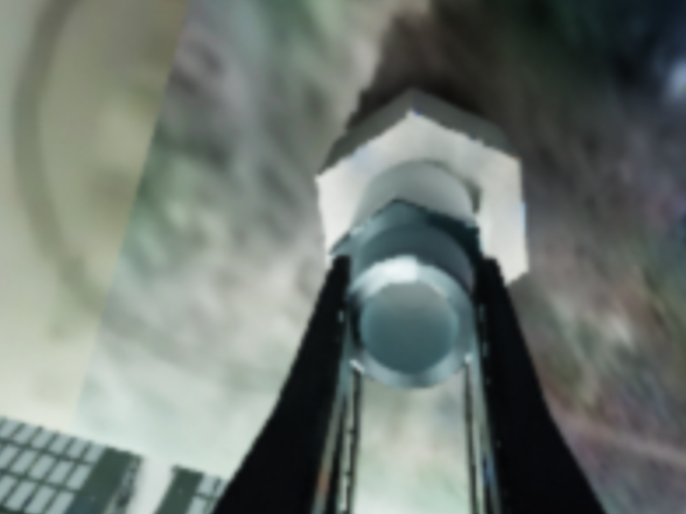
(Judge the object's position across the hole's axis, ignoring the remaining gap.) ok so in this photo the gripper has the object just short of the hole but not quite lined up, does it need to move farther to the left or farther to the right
farther to the right

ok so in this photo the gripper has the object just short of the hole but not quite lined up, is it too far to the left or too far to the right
too far to the left

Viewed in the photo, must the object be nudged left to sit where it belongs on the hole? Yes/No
No

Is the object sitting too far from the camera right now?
No
